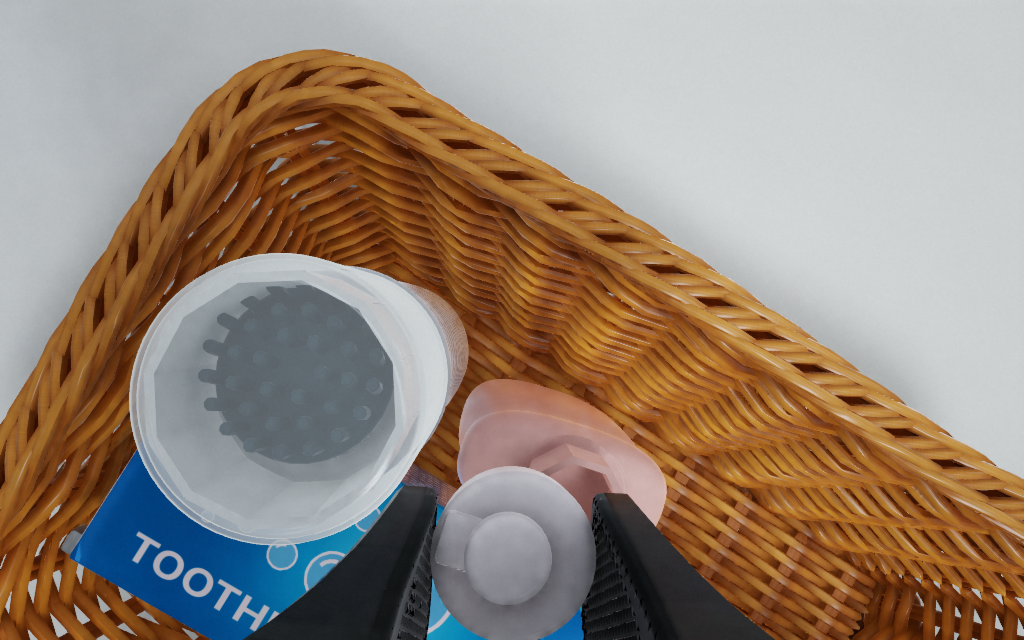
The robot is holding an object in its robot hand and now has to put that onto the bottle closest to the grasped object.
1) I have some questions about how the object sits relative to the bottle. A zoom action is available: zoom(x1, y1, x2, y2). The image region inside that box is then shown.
zoom(250, 230, 660, 640)
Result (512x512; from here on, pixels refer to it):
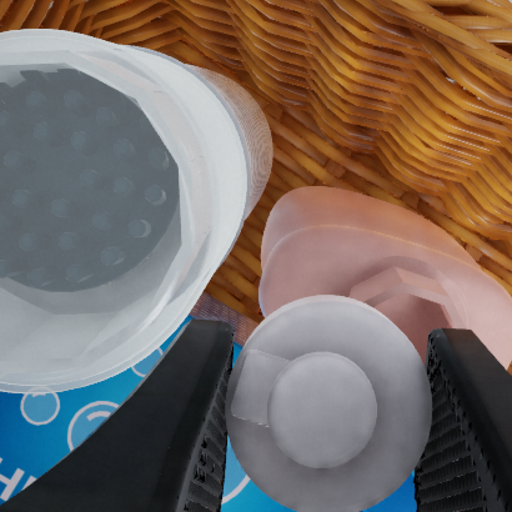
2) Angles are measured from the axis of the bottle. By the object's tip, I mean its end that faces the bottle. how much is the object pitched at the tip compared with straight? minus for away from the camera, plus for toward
-8°
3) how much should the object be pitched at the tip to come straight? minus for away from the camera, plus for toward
+8°
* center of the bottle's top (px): (407, 348)
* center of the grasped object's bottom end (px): (326, 388)
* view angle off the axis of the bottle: 17°
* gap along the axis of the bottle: 13.9 mm
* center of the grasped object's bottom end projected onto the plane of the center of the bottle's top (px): (323, 359)
